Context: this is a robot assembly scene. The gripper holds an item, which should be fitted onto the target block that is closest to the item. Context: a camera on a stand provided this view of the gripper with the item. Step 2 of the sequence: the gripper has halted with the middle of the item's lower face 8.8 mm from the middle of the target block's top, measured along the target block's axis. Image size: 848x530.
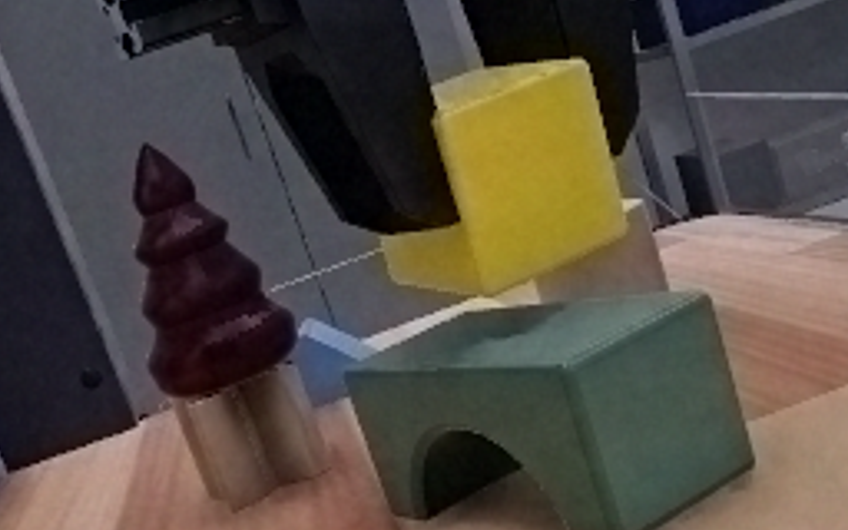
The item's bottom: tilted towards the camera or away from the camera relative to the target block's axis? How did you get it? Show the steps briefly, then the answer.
If it were straight, the item would be seen about 82° from end-on
It's seen about 75° from end-on
Its upper end leans 82 - 75 = 7° towards the camera, so its bottom points away from the camera
Answer: away
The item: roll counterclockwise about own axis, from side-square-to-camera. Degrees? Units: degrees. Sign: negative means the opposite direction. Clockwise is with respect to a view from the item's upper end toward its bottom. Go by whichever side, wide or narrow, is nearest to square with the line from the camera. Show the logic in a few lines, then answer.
Across its bottom, its midline runs from [436, 293] to [576, 229]
Square to the camera, that would run from [422, 284] to [595, 237]
So it's rolled about 32° counterclockwise
Answer: +32
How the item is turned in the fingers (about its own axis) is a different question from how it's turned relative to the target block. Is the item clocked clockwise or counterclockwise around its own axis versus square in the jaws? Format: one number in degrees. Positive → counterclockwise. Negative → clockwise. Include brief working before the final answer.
Across its bottom, its midline runs from [436, 293] to [576, 229]
Square in the fingers, that would run from [438, 294] to [573, 229]
So it's rolled about 2° clockwise
Answer: -2
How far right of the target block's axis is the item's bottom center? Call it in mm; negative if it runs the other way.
+3.8
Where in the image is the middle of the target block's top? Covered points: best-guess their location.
[506, 331]
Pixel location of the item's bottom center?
[508, 261]
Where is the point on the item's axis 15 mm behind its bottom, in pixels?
[485, 173]
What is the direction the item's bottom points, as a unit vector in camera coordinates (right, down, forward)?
[0.28, 0.89, 0.37]
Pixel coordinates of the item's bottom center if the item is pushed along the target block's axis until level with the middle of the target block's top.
[524, 310]
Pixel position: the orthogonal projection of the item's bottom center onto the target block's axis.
[489, 279]
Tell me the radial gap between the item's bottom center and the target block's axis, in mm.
12.9
